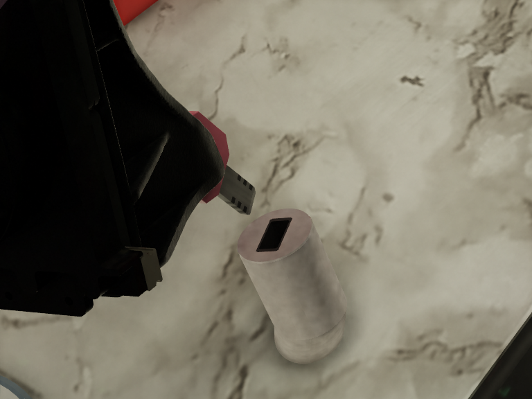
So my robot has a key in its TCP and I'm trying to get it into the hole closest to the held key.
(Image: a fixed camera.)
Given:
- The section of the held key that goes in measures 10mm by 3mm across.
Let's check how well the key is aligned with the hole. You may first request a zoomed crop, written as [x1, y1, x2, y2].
[210, 120, 370, 280]
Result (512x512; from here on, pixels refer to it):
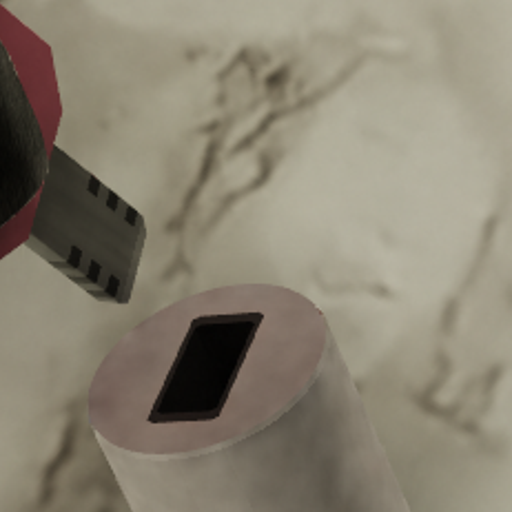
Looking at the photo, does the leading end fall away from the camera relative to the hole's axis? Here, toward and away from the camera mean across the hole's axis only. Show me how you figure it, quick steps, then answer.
Leading end at (133, 268), hole at (205, 367)
Gap along the axis ≈ 14.2 mm
Pushed straight in, it lands at (180, 368)
Its miss has a component of 9.5 px away from the camera
Scale that way ≈ 5.43 px/mm
Offset = 9.5 / 5.43 = 1.7 mm
Answer: yes
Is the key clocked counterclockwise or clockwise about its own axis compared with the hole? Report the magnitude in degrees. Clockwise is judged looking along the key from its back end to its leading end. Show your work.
Across its leading end, its midline runs from (123, 308) to (144, 228)
Matched to the hole, that would run from (128, 308) to (138, 228)
So it's rolled about 8° clockwise
Answer: clockwise, 8 degrees
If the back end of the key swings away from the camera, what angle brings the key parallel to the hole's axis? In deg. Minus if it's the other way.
+22
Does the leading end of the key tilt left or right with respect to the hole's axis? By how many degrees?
right, 16 degrees
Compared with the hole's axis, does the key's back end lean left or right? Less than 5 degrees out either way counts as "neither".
left
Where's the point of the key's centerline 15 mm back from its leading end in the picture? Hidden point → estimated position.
(63, 213)
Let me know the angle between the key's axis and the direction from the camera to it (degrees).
37 degrees
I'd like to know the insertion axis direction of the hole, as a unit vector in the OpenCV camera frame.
[0.35, 0.75, 0.56]
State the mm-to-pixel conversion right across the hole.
9.4
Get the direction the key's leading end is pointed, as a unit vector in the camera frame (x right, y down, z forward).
[0.47, 0.38, 0.80]
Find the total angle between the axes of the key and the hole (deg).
27 degrees
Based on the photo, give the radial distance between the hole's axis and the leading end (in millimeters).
3.0 mm
